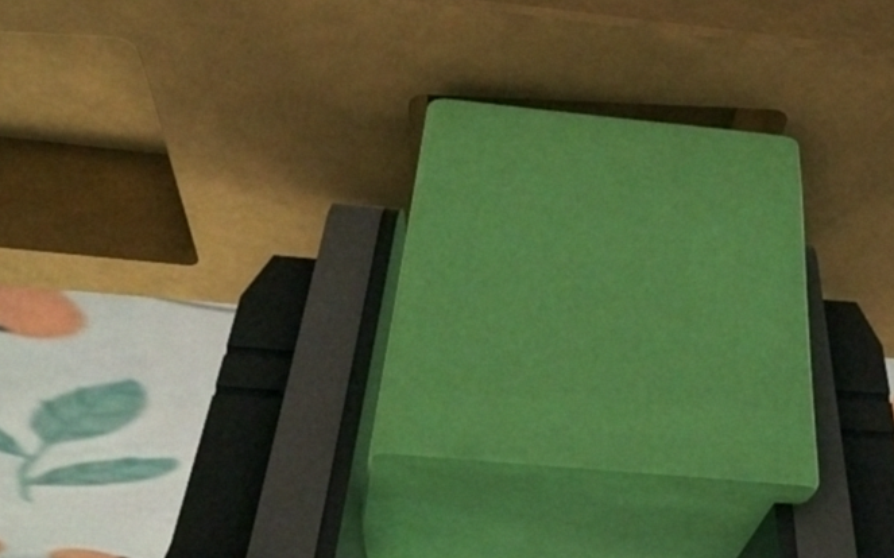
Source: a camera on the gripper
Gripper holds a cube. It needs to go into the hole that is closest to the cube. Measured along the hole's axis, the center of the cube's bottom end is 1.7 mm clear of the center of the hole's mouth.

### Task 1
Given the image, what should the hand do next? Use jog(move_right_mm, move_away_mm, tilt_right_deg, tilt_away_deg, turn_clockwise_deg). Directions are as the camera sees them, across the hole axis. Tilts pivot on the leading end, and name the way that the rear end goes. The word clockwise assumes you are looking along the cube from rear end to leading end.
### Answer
jog(-0.3, 1.7, 0, -1, -5)
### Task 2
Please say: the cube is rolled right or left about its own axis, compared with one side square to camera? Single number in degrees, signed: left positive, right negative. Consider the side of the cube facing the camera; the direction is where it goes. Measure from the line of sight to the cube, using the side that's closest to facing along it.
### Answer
-11.1
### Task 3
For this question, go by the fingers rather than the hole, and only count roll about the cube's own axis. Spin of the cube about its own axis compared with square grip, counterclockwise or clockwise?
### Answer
clockwise
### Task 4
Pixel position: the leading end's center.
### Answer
(583, 210)
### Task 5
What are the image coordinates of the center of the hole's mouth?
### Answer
(580, 207)
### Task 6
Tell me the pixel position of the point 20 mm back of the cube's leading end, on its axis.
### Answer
(577, 367)
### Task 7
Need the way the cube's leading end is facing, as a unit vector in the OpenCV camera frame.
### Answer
[0.01, -0.82, 0.58]
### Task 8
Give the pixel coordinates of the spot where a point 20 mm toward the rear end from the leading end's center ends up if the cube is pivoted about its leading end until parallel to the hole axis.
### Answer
(578, 365)
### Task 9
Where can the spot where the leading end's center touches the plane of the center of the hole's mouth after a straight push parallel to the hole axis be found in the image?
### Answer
(583, 198)
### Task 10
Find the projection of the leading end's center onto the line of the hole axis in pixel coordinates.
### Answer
(580, 219)
